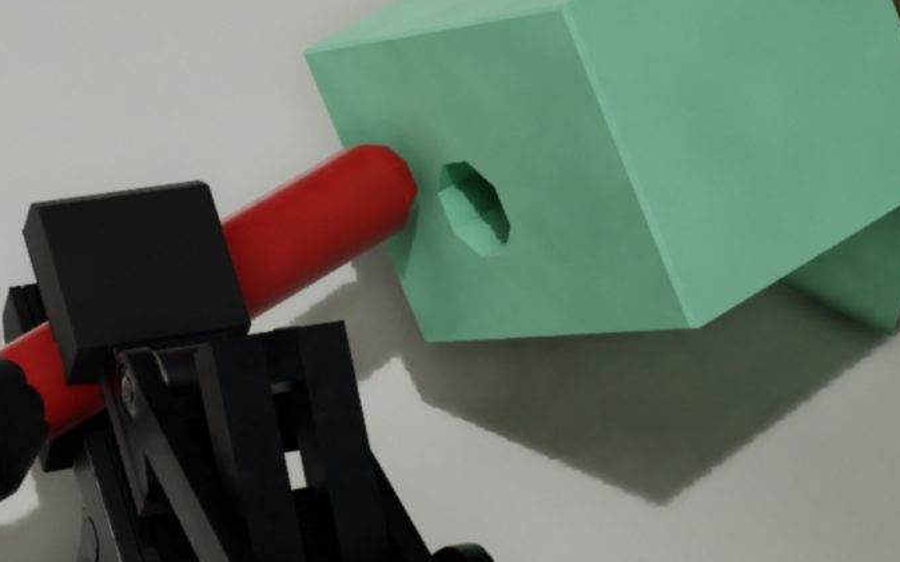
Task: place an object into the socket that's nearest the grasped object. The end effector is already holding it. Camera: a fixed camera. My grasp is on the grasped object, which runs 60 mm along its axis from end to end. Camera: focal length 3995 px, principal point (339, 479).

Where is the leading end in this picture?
(395, 175)

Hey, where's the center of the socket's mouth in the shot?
(473, 209)

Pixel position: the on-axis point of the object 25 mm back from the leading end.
(216, 281)

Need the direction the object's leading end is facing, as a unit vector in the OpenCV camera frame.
[0.75, -0.47, 0.46]

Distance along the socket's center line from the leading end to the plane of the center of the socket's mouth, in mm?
2.2 mm

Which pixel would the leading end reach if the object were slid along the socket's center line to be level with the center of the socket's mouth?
(410, 167)

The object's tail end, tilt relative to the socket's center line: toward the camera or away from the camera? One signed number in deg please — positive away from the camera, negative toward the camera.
0.6

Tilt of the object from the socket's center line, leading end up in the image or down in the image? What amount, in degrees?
1.2 degrees up

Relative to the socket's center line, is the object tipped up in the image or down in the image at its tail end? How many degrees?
1.2 degrees down

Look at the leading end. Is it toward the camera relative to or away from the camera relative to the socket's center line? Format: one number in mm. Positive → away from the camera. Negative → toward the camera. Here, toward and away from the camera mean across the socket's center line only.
7.0

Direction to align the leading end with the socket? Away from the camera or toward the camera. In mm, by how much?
7.0 mm toward
